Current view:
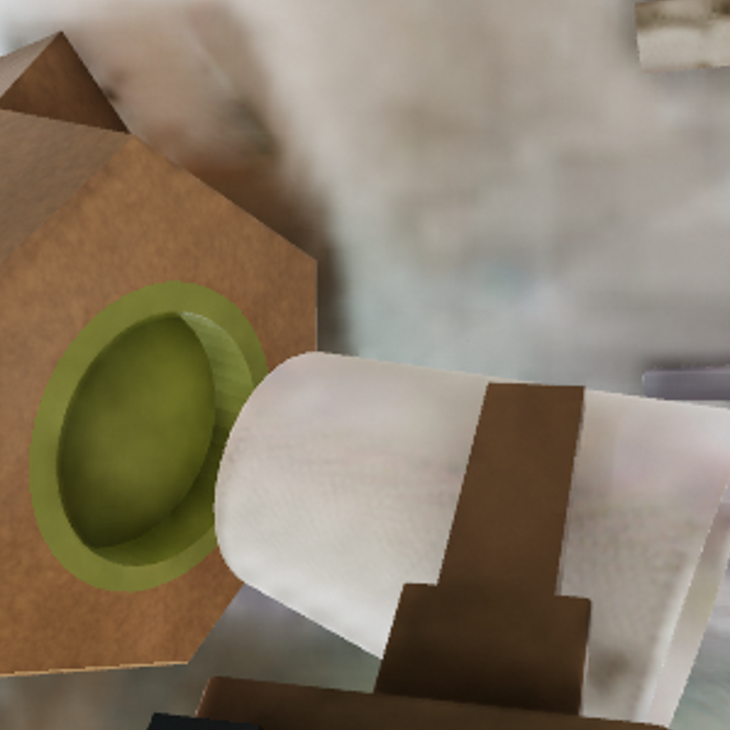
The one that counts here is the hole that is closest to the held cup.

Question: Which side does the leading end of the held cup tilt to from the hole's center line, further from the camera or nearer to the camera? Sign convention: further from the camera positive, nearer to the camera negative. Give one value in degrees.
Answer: -3

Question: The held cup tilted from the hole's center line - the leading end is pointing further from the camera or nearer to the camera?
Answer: Nearer
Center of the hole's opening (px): (168, 443)
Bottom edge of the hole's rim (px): (124, 565)

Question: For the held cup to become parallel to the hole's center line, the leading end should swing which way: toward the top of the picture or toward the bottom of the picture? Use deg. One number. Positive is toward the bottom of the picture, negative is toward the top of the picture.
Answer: -1
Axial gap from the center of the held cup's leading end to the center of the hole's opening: 29 mm
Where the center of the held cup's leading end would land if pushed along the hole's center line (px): (172, 428)
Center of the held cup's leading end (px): (292, 470)
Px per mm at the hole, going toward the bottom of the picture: 5.1
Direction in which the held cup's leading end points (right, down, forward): [-0.89, -0.31, 0.33]

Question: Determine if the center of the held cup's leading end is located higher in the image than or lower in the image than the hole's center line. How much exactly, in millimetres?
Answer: Higher, 3 mm
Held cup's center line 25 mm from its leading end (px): (411, 511)
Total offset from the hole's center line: 3 mm
